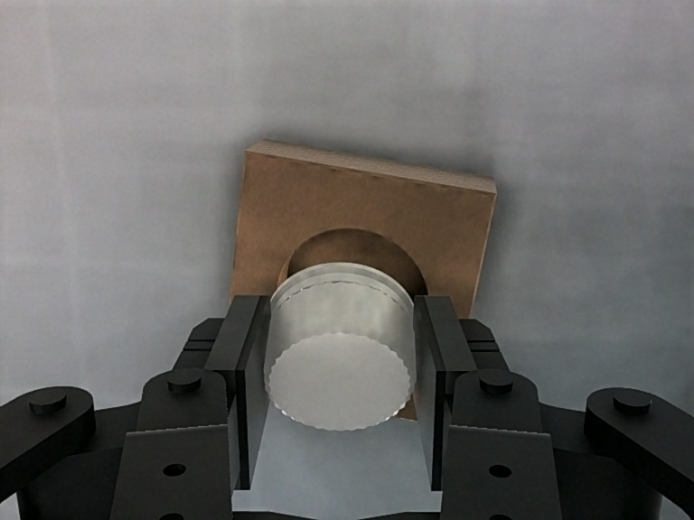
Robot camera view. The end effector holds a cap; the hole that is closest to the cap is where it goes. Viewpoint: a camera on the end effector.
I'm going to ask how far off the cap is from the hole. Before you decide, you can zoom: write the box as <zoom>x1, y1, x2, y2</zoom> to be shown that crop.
<zoom>170, 200, 430, 460</zoom>
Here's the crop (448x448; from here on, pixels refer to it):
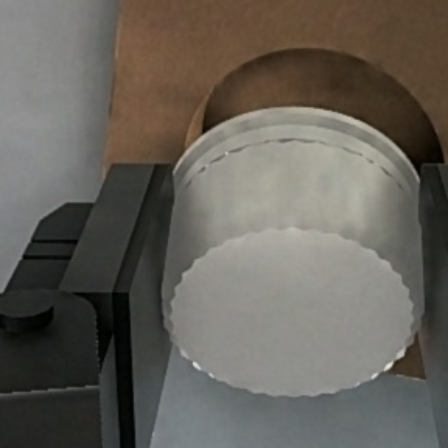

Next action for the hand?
Swing the cap's back end 13 deg left and 14 deg closer to the camera, pivoting on its leading end. Then slide it straight in.
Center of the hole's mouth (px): (313, 175)
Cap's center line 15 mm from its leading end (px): (294, 297)
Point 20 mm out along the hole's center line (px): (290, 235)
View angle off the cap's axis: 39 deg
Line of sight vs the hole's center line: 22 deg
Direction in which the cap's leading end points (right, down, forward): [0.01, -0.57, 0.82]
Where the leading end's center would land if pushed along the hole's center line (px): (309, 177)
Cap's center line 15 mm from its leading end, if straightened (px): (276, 262)
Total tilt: 19 deg
